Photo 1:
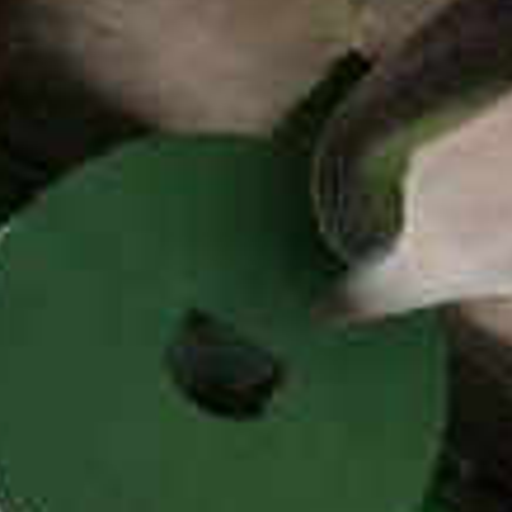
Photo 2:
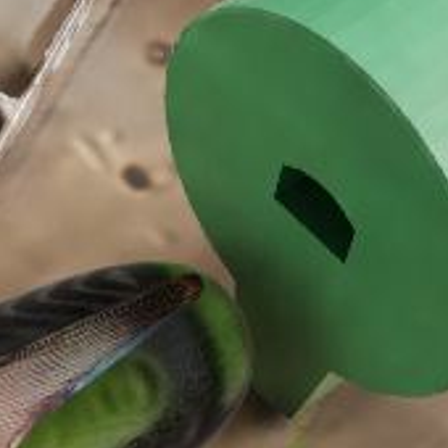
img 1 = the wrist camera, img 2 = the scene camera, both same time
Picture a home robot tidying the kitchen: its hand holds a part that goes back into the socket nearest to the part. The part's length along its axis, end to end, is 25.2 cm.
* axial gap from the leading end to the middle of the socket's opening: 18.3 mm
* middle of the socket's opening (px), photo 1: [220, 371]
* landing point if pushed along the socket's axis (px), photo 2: [296, 212]
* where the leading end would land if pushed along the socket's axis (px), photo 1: [255, 355]
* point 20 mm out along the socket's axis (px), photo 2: [206, 284]
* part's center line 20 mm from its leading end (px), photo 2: [84, 349]
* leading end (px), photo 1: [316, 316]
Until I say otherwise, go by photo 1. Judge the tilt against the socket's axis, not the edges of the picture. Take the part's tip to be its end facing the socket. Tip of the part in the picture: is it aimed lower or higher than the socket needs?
higher
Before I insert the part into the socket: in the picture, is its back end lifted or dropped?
Dropped
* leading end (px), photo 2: [197, 281]
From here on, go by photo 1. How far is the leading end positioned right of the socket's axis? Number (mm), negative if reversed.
3.9
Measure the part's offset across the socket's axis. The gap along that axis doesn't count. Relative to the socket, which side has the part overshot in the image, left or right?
Right
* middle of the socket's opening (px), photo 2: [315, 208]
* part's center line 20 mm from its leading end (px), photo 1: [386, 284]
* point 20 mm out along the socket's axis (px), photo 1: [287, 329]
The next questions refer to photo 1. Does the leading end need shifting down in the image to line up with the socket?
yes
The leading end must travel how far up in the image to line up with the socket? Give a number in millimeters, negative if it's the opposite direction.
-2.6
